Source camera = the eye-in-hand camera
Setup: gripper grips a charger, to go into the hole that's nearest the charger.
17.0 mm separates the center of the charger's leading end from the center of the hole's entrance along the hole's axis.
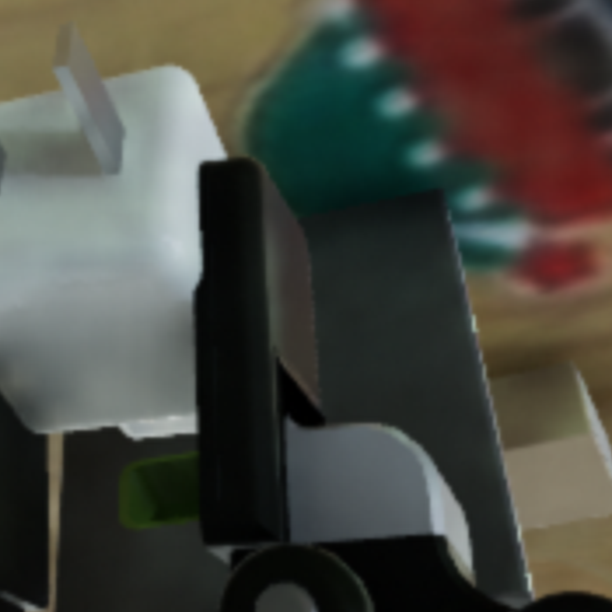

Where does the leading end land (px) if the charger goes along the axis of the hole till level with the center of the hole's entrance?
[226, 488]
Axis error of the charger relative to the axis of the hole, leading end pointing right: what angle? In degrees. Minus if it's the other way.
1.0
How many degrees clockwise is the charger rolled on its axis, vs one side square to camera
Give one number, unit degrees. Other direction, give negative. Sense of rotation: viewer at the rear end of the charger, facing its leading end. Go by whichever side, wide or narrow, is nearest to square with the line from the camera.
25.5
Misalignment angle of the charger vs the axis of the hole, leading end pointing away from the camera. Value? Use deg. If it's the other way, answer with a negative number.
0.5
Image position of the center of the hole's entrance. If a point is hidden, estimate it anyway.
[187, 486]
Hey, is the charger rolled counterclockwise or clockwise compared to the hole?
clockwise
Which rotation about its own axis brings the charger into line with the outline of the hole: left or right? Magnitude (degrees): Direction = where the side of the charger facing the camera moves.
right, 3.9 degrees
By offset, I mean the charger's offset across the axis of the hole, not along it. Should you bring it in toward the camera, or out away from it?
Out away from it
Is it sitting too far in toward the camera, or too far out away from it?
Too far in toward the camera
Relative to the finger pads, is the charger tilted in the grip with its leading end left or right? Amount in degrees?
left, 1.1 degrees
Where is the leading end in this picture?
[187, 411]
